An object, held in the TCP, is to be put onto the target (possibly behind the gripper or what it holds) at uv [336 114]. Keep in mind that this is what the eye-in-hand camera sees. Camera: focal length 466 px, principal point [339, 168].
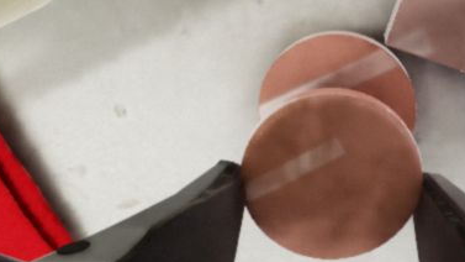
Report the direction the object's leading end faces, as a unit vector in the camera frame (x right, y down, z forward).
[-0.04, -0.41, 0.91]
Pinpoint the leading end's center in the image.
[331, 173]
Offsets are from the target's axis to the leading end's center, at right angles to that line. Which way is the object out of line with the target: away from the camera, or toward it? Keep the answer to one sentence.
It is out of line away from the camera.
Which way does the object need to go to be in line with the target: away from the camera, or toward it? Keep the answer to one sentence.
It needs to go toward the camera.
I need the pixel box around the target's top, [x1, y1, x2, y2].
[257, 34, 416, 182]
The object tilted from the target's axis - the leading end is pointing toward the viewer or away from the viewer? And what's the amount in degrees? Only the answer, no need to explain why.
Away, 7°
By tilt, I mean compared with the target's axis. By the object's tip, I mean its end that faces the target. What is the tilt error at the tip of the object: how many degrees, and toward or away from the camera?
7° away from the camera
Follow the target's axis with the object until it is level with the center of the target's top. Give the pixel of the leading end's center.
[336, 139]
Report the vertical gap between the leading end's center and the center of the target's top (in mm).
25 mm
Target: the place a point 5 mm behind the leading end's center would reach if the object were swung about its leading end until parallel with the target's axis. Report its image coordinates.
[330, 182]
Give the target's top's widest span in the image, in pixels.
160 px
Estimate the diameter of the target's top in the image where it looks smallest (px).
146 px
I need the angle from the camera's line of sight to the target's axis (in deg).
24°
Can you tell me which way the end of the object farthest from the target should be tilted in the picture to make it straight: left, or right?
Left
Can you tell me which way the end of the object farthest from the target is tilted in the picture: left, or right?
Right
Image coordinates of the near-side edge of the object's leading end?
[343, 88]
